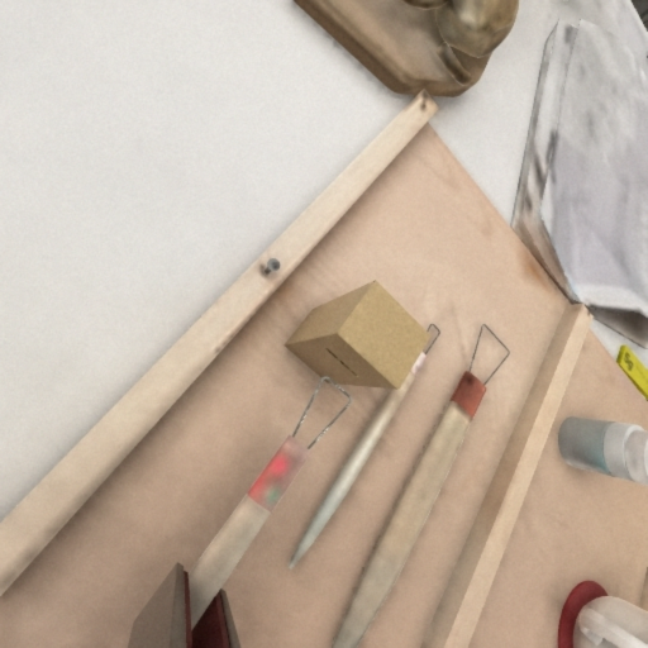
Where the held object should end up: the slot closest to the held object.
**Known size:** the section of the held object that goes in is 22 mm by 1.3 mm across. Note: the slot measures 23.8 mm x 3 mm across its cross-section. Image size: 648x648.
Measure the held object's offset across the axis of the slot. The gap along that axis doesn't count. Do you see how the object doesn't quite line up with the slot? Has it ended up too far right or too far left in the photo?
It's ended up too far right.

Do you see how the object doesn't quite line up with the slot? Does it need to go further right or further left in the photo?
It needs to go further left.
